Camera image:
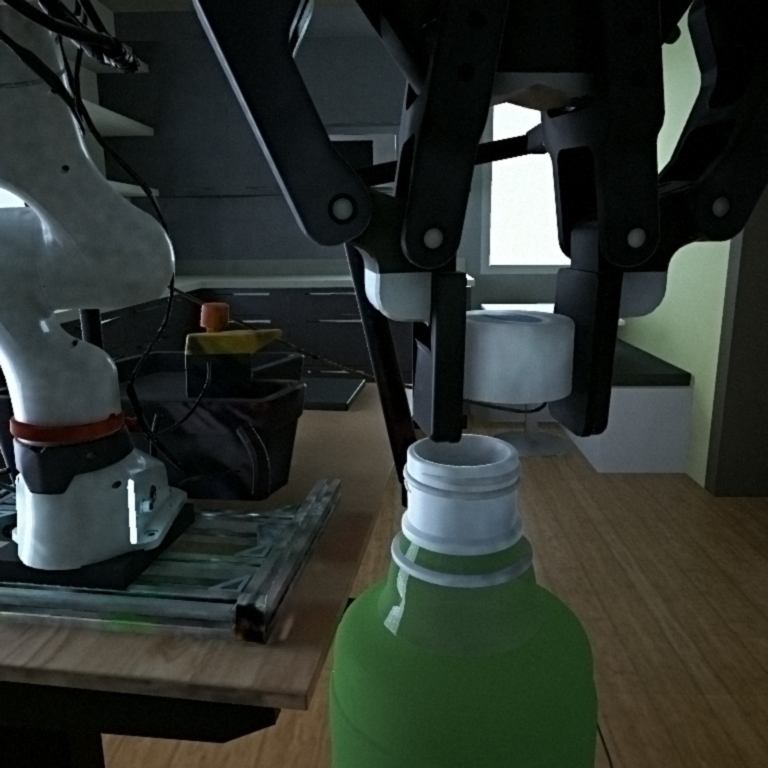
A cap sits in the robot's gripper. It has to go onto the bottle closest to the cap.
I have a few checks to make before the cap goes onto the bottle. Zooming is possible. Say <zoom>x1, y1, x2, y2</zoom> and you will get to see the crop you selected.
<zoom>330, 190, 690, 550</zoom>
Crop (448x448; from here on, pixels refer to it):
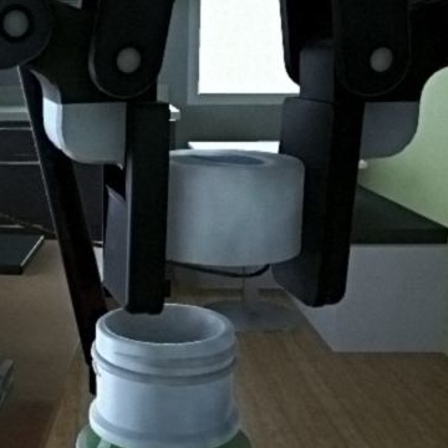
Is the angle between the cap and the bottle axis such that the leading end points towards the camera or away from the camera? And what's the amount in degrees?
1° away
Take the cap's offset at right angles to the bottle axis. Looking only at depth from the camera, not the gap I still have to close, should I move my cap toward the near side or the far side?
Toward the near side.
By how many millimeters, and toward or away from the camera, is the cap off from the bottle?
8.1 mm away from the camera.
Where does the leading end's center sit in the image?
[219, 245]
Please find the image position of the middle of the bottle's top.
[164, 322]
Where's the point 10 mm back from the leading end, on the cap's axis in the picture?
[221, 194]
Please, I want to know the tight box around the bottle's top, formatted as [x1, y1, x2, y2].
[96, 302, 234, 346]
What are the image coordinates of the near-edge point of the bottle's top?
[161, 346]
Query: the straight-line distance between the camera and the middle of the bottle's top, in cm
15.4 cm
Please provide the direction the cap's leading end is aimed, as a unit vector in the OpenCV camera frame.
[0.00, 0.97, 0.23]
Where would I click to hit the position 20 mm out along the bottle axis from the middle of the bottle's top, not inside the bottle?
[166, 218]
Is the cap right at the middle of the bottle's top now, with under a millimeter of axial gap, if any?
No
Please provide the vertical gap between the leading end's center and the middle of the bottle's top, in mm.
13.2
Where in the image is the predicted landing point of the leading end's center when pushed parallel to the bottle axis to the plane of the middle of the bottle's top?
[217, 311]
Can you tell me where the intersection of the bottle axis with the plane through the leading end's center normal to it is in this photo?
[165, 254]
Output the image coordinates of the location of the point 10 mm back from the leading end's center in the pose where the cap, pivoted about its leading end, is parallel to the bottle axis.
[220, 194]
